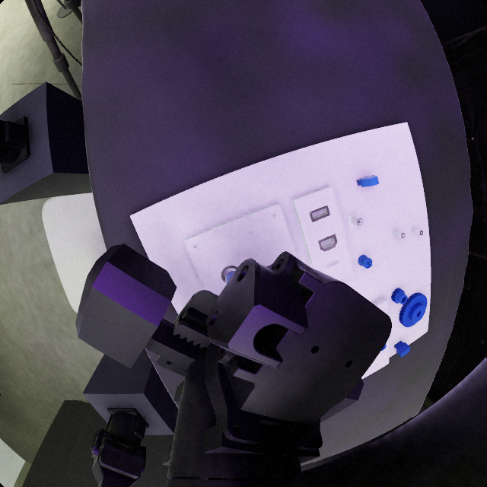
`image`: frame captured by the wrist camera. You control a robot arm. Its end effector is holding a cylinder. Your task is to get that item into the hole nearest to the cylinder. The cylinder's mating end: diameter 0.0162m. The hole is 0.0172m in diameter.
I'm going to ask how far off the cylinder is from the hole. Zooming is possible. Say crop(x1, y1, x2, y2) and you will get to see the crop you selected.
crop(180, 220, 280, 320)
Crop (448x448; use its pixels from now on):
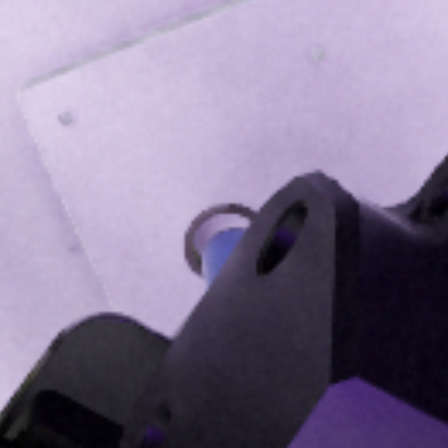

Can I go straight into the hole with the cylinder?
No. Swing the cylinder's rear end 3° to the left and 3° away from the viewer, pivoting on its leading end. Move the cylinder 1.5 mm to the left and 4.0 mm away from the viewer. Then push it straight in.
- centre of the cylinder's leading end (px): [236, 259]
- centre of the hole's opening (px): [227, 245]
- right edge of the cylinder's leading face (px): [271, 253]
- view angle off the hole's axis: 22°
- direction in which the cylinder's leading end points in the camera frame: [-0.15, -0.19, 0.97]
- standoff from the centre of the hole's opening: 19.7 mm
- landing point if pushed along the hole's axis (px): [231, 230]
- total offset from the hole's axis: 4.2 mm
